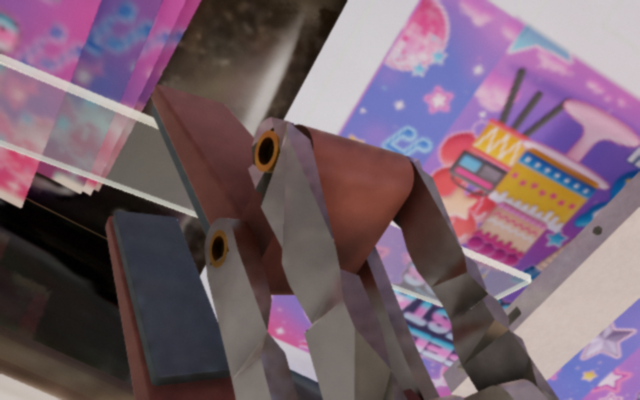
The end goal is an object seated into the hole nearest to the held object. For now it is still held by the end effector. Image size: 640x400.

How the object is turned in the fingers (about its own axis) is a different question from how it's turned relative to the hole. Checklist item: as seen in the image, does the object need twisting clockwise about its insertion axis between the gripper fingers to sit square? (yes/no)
No

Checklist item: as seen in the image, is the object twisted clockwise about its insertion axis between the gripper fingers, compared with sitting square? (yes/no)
Yes

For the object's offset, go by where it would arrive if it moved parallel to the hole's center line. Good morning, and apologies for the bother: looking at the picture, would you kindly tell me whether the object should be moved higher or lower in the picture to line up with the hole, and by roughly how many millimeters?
Lower, by 16.8 mm

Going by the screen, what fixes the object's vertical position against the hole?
Bring it lower

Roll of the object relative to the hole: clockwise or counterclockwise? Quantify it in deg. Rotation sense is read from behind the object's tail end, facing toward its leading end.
Clockwise, 23°

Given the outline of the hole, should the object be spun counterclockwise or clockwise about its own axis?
Counterclockwise

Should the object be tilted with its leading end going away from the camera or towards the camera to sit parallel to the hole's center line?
Away

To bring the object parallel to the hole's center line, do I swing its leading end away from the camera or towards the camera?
Away

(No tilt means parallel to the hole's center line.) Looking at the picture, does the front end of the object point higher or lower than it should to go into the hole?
lower

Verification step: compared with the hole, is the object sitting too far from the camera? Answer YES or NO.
NO
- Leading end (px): [497, 297]
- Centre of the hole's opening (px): [487, 341]
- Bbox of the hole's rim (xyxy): [457, 306, 520, 373]
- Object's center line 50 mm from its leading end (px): [386, 254]
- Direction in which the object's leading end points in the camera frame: [0.88, 0.36, 0.29]
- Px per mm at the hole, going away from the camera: 2.1
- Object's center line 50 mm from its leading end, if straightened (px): [394, 262]
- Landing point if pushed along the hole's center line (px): [503, 299]
